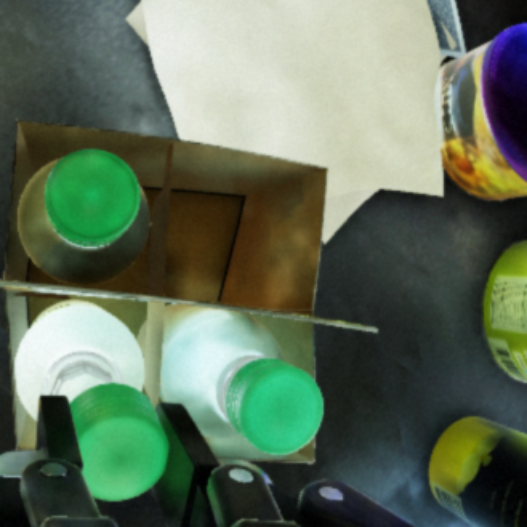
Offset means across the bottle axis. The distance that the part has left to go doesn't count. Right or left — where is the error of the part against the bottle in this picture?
Right

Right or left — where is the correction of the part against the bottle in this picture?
Left

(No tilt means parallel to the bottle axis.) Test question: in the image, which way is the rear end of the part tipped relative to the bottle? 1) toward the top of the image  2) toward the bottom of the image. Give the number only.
2

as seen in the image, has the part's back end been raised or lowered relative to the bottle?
it's been lowered.

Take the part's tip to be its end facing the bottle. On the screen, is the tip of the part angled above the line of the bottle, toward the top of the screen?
Yes

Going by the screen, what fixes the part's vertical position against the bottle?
Bring it higher

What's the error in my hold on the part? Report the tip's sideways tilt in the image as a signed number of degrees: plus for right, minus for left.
-6°

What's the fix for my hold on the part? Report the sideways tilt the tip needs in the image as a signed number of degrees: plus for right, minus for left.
6°
